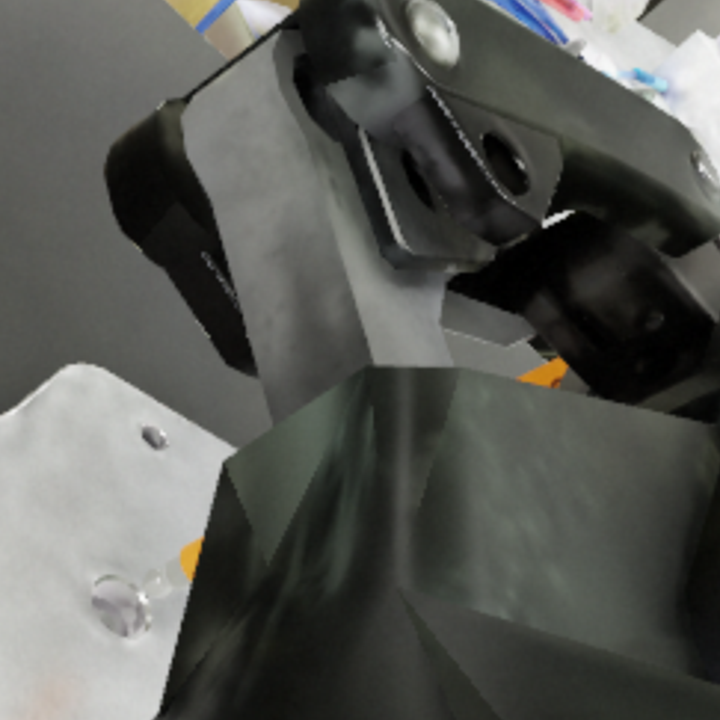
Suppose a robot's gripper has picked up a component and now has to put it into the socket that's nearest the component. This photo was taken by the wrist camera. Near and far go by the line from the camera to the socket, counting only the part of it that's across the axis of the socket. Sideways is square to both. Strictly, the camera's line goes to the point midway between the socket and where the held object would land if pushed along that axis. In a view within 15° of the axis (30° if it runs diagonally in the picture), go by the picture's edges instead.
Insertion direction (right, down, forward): [-0.64, 0.60, 0.48]
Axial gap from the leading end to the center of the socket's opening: 7.8 mm
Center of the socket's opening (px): (121, 606)
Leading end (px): (149, 587)
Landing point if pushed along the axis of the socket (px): (124, 609)
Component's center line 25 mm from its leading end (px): (251, 536)

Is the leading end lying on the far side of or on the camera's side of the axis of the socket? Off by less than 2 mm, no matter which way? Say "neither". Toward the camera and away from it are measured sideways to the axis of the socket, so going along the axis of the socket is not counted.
neither

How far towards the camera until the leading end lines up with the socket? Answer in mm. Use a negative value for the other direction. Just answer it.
+0.1
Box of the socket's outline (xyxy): [94, 577, 148, 635]
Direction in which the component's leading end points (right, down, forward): [-0.75, 0.43, 0.50]

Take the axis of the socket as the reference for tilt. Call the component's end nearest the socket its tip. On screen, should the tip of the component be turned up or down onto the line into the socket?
down

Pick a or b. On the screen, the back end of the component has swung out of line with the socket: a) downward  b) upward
a
